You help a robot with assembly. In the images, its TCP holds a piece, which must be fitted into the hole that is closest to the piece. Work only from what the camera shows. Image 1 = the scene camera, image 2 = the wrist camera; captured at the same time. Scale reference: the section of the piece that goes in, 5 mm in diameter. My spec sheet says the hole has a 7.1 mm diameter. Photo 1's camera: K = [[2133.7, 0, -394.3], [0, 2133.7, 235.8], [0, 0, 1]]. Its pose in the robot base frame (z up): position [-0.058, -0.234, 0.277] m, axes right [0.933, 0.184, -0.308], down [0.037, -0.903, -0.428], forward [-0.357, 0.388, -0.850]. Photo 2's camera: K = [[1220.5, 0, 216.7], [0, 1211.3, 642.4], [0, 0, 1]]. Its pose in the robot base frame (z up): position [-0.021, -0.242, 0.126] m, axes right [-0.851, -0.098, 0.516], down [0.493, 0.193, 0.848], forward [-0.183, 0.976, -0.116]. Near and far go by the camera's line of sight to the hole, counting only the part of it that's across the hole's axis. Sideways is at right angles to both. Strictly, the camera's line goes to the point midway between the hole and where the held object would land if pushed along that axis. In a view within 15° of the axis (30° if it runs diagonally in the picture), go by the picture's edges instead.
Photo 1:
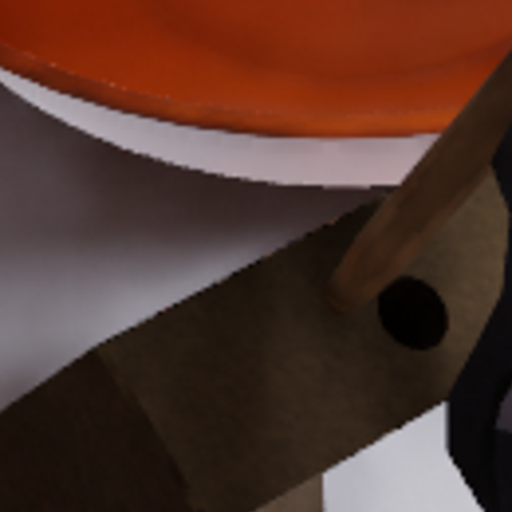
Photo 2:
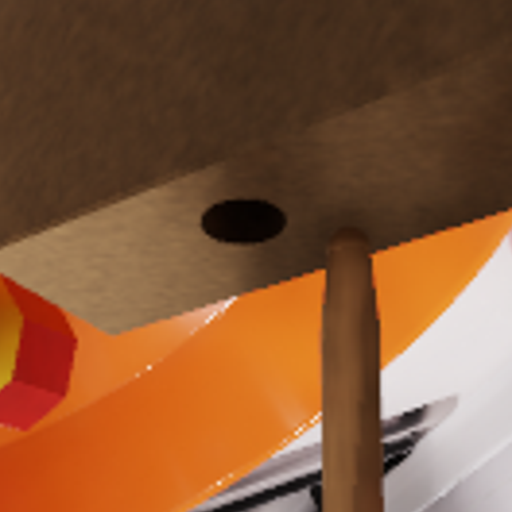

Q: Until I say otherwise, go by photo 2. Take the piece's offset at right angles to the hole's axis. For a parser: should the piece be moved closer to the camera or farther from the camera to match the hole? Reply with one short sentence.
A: It should be moved farther from the camera.
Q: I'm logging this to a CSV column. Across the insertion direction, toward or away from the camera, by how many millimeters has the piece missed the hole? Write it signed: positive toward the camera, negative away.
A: 0.6
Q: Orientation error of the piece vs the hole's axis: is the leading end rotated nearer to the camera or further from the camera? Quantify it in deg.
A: nearer, 16°
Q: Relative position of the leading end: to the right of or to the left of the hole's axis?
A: right
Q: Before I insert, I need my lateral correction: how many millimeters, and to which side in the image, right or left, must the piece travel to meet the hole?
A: 8.6 mm, left
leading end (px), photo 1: (334, 307)
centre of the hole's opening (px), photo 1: (412, 313)
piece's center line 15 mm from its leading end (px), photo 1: (419, 207)
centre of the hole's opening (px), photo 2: (243, 222)
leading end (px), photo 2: (348, 226)
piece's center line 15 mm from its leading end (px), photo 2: (351, 411)
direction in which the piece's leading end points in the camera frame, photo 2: [-0.02, -1.00, -0.08]
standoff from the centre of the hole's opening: 0.11 cm
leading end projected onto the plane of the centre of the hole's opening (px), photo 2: (348, 214)
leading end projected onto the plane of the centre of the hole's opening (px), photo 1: (328, 310)
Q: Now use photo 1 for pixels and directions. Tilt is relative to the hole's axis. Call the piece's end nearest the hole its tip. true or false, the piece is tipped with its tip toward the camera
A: true
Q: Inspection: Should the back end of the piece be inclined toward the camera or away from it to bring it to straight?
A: The back end should be inclined 8° toward the camera.
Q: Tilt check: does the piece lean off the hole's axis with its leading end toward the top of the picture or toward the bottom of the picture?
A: down
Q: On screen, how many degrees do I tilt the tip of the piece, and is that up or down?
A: 14°, up
